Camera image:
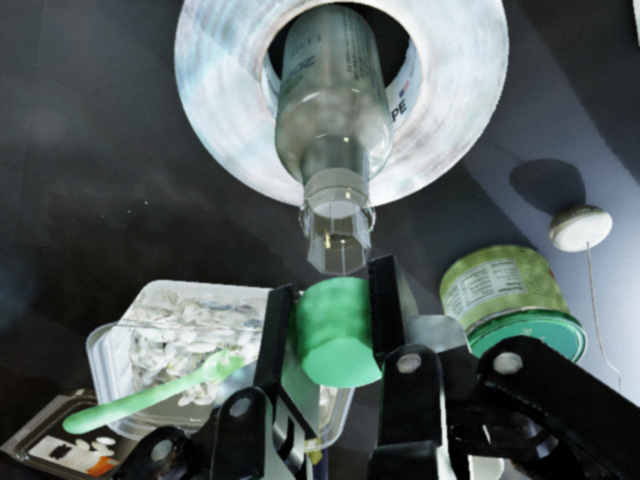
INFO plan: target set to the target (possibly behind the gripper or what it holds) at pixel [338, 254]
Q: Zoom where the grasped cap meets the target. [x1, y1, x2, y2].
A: [200, 110, 450, 360]
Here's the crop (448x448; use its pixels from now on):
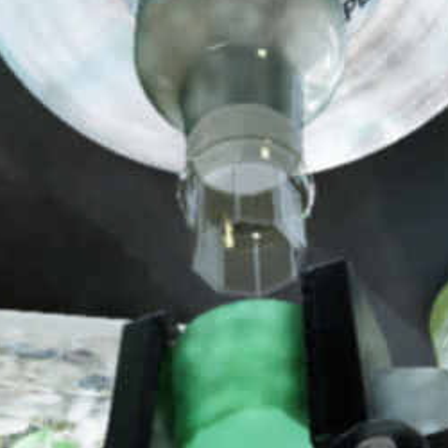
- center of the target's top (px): (248, 258)
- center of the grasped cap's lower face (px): (253, 352)
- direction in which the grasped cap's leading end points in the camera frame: [-0.05, -0.70, 0.71]
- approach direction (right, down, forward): [0.00, -0.67, 0.74]
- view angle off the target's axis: 43°
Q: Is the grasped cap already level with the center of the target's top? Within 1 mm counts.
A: no
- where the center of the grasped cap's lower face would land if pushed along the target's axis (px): (249, 243)
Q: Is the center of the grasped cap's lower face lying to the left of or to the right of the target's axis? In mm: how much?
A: right, 0.2 mm
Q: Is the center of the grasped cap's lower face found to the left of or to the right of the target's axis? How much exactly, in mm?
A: right, 0.2 mm
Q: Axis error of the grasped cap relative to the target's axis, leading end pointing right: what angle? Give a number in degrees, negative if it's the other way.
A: -3
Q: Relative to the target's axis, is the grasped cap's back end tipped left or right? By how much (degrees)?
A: right, 3°
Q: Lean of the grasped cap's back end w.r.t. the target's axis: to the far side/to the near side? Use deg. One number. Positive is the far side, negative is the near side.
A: +3
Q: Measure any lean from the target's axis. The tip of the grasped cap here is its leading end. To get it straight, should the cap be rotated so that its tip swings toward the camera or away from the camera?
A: Away from the camera
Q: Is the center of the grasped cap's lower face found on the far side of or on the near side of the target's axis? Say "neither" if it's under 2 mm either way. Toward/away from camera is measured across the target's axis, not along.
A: near side
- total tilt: 4°
